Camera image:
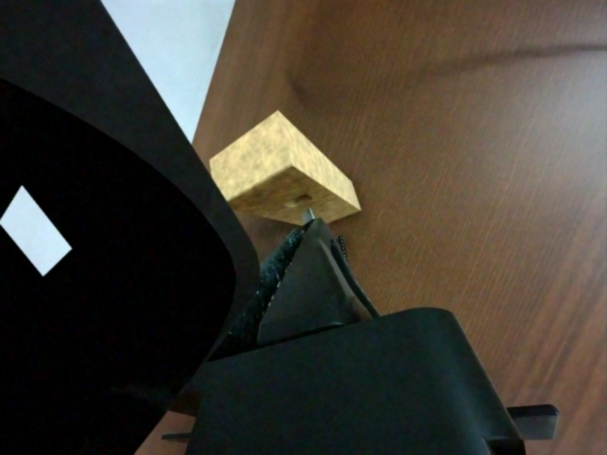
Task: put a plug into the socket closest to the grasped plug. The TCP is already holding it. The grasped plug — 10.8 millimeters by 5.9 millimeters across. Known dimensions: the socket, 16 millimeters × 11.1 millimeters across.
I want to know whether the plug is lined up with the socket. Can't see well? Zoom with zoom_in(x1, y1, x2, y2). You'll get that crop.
zoom_in(260, 160, 360, 260)
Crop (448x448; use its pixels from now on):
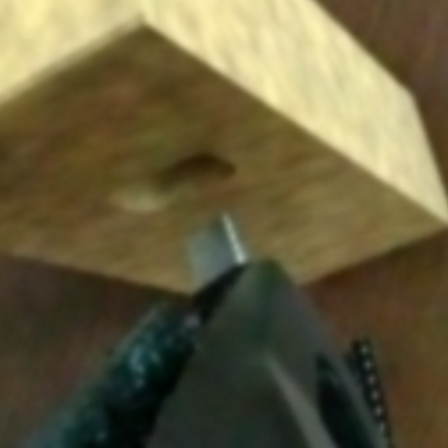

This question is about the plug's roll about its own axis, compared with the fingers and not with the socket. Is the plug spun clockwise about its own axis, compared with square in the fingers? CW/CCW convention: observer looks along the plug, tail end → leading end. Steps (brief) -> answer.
Across its leading end, its midline runs from (186, 243) to (229, 212)
Square in the fingers, that would run from (181, 242) to (234, 213)
So it's rolled about 16° anticlockwise
Final answer: no

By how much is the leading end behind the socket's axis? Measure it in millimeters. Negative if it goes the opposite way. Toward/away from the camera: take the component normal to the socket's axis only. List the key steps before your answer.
Leading end at (207, 228), socket at (172, 184)
Gap along the axis ≈ 7.2 mm
Pushed straight in, it lands at (194, 177)
Its miss has a component of 1.4 px toward the viewer
Scale that way ≈ 2.85 px/mm
Offset = 1.4 / 2.85 = 0.5 mm
Final answer: -0.5

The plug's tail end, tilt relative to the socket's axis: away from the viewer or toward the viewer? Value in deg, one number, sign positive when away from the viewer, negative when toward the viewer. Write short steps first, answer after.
If it were straight, the plug would be seen about 71° from end-on
It's seen about 69° from end-on
Its tail end leans 71 - 69 = 2° toward the viewer, so its leading end points away from the viewer
Final answer: -2

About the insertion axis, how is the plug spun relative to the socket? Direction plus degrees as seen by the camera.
CCW 15°

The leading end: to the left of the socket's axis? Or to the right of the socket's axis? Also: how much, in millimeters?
right, 2.9 mm

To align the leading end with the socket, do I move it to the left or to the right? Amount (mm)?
left, 2.9 mm

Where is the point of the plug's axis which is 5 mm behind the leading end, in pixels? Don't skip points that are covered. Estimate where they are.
(220, 262)

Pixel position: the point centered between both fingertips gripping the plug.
(236, 326)

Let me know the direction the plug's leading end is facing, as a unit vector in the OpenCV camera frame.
[-0.32, -0.90, 0.30]

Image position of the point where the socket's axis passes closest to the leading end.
(185, 235)

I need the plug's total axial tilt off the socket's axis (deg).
6°
